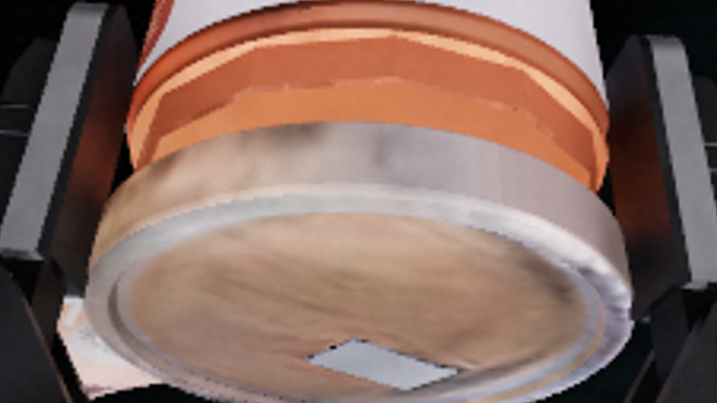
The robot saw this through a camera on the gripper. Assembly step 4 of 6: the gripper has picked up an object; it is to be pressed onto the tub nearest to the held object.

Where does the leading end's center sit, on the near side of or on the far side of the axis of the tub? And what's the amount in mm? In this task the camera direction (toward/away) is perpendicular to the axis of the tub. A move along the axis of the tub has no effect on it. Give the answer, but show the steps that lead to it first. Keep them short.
Leading end at [360, 266], tub at [366, 214]
Gap along the axis ≈ 6.9 mm
Pushed straight on, it lands at [362, 227]
Its miss has a component of 12.5 px to the far side
Scale that way ≈ 2.83 px/mm
Offset = 12.5 / 2.83 = 4.4 mm
Final answer: far side, 4.4 mm
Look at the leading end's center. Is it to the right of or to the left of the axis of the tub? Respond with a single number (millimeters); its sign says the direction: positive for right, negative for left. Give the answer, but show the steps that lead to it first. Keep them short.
Leading end at [360, 266], tub at [366, 214]
Gap along the axis ≈ 6.9 mm
Pushed straight on, it lands at [362, 227]
Its miss has a component of 3.0 px left
Scale that way ≈ 5.91 px/mm
Offset = 3.0 / 5.91 = 0.5 mm
Final answer: -0.5
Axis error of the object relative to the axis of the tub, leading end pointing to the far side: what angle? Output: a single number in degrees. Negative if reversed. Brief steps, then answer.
If it were straight, the object would be seen about 66° from end-on
It's seen about 65° from end-on
Its rear end leans 66 - 65 = 1° to the near side, so its leading end points to the far side
Final answer: +1
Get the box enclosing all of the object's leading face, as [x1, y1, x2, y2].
[97, 120, 624, 364]
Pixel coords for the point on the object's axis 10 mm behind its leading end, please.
[357, 328]
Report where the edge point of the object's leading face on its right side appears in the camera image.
[618, 276]
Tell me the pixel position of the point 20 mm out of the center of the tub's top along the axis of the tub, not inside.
[360, 338]
